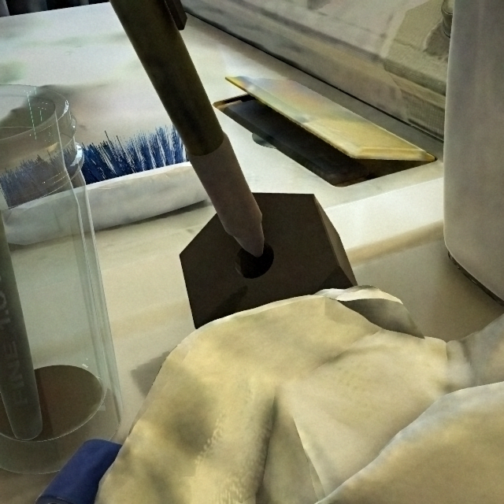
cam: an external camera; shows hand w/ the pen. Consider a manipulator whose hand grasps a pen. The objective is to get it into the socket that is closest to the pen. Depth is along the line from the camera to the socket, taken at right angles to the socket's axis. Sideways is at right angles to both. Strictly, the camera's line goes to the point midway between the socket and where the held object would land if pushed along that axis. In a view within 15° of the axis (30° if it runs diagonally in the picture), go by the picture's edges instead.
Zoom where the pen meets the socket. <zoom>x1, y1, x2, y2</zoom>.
<zoom>160, 150, 330, 320</zoom>
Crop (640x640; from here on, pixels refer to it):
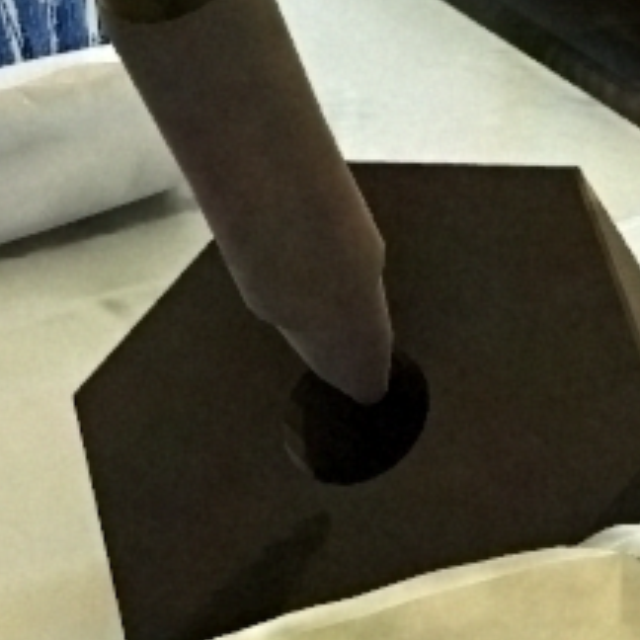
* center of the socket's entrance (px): (355, 412)
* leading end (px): (371, 390)
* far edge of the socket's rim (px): (313, 364)
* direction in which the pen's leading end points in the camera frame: [0.28, 0.57, 0.77]
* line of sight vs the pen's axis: 39.0 deg
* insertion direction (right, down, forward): [0.38, 0.44, 0.81]
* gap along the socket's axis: 6 mm
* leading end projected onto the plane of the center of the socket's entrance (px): (399, 423)
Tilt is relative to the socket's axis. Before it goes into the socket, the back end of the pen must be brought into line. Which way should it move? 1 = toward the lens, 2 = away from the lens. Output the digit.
1
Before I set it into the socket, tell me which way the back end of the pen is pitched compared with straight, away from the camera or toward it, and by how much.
Away from the camera by 2.6°
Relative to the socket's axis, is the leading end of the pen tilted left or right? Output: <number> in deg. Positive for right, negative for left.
-9.6
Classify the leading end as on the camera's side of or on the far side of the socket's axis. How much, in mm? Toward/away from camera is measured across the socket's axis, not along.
4 mm to the camera's side
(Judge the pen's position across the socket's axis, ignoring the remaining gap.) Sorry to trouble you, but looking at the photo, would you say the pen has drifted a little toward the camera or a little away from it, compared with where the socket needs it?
toward
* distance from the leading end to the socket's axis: 4 mm
